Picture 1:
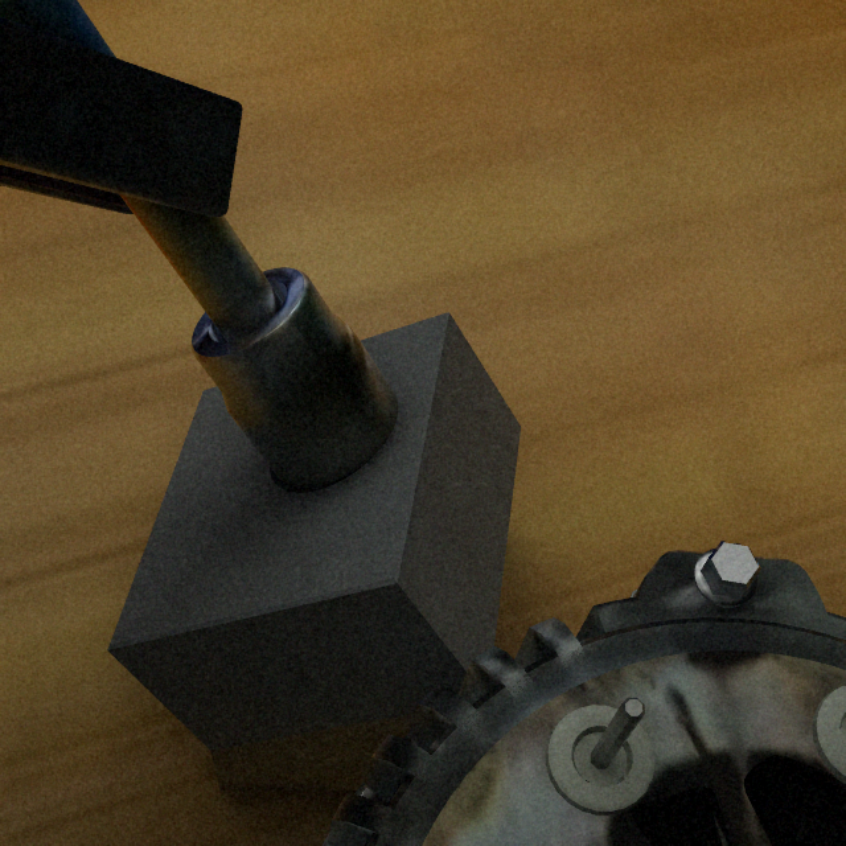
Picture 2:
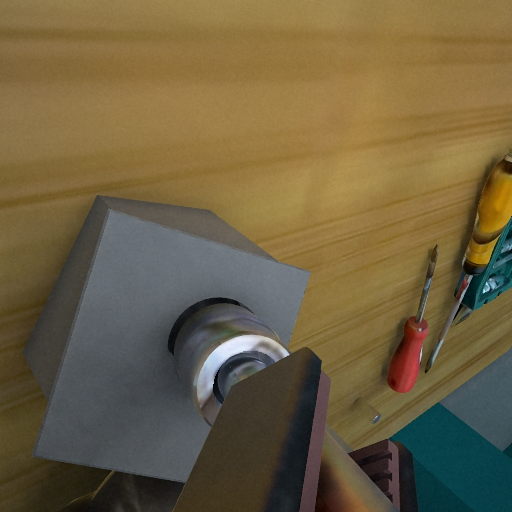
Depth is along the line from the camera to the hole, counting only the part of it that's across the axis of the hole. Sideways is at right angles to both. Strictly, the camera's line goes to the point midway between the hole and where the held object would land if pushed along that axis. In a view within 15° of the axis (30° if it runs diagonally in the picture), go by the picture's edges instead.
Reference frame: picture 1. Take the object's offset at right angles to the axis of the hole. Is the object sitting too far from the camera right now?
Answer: No

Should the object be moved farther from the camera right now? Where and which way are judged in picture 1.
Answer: Yes

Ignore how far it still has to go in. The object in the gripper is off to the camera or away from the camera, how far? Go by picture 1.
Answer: To the camera, 1.6 mm.

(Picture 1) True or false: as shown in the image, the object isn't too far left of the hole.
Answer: True
